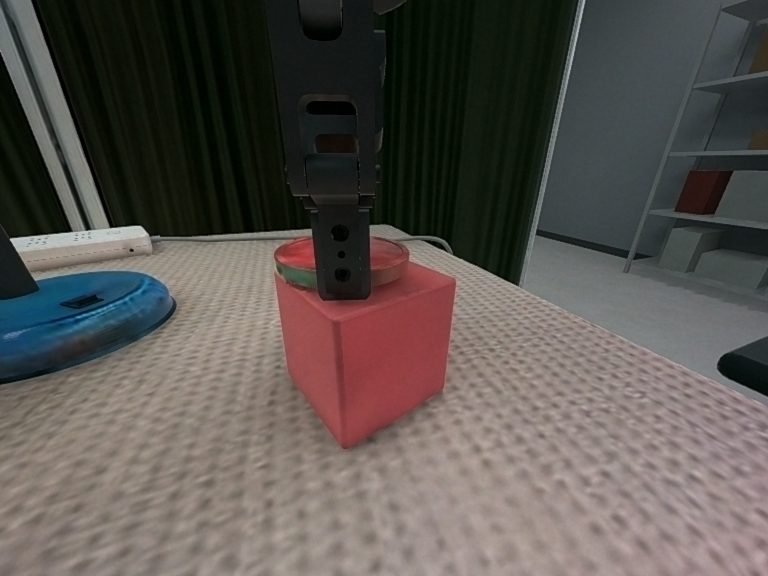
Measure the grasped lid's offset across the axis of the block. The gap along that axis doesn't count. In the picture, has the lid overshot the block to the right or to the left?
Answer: It has overshot to the left.

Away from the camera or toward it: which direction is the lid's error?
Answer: Away from the camera.

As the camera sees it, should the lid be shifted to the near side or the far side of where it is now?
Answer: the near side
